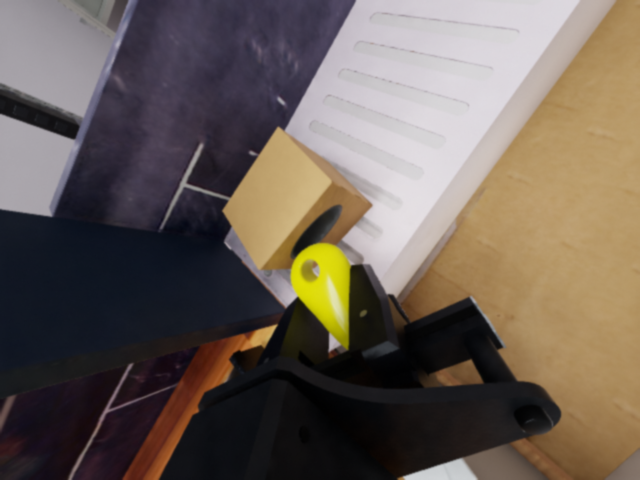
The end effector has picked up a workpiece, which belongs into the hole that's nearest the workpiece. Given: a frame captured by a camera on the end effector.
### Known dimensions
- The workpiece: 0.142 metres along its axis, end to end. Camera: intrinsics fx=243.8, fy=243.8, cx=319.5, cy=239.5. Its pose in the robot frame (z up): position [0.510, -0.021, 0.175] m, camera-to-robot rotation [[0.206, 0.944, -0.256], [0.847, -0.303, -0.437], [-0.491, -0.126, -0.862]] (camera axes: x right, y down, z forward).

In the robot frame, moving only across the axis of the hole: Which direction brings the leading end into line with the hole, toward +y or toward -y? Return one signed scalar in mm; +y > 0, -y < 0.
8.1
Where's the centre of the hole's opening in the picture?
(315, 233)
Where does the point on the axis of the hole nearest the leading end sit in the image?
(319, 238)
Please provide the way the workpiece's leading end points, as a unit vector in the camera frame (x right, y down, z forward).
[-0.53, -0.81, 0.26]
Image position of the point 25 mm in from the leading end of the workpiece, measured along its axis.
(331, 293)
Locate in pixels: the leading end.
(304, 250)
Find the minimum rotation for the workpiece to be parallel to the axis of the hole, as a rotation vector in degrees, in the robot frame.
[4, -7, 8]
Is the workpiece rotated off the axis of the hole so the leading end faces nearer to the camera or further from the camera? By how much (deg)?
10° nearer
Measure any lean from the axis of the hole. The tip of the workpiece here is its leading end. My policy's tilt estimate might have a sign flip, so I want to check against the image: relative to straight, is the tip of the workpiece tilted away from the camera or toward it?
The tip is tilted toward the camera.
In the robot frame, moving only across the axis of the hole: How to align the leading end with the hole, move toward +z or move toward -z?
-z
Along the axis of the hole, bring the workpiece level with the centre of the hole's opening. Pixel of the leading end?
(300, 245)
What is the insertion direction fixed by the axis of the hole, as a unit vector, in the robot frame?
[-0.89, -0.46, 0.00]
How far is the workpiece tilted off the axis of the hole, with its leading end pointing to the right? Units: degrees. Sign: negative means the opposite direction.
5
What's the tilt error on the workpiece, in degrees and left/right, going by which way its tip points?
5° right
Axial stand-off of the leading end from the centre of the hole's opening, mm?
3.6 mm
